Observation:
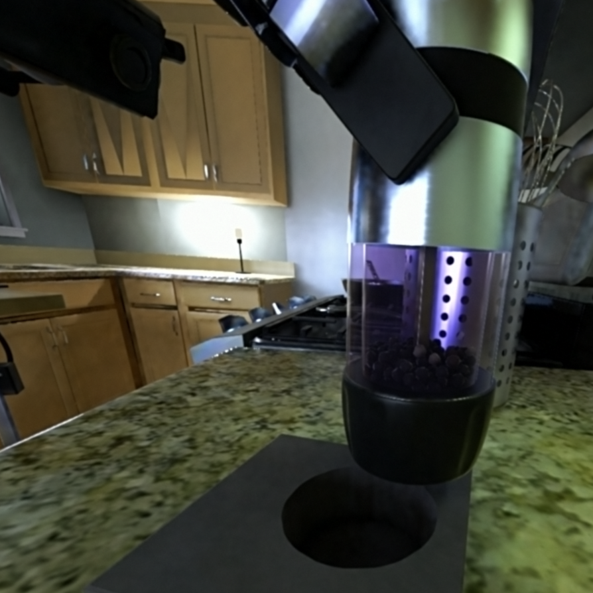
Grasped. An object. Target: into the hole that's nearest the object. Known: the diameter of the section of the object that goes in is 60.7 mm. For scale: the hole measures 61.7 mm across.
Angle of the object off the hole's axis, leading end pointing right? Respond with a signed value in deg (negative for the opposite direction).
0

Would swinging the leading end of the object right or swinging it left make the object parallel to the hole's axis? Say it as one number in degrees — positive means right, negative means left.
0

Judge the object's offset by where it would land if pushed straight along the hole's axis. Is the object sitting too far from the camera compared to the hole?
Yes

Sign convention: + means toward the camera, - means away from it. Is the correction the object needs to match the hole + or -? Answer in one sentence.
The correction is +.

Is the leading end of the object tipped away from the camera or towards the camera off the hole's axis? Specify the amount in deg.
1° away
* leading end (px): (412, 450)
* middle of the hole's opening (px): (361, 507)
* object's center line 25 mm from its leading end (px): (417, 397)
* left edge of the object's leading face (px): (350, 447)
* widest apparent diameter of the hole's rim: 156 px
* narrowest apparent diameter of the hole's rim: 102 px
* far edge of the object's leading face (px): (411, 423)
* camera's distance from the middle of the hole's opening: 14.7 cm
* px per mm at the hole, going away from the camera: 1.6
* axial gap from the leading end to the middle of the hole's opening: 17.1 mm
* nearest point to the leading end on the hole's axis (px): (362, 471)
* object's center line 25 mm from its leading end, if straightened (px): (417, 397)
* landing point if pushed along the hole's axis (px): (410, 483)
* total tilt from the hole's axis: 1°
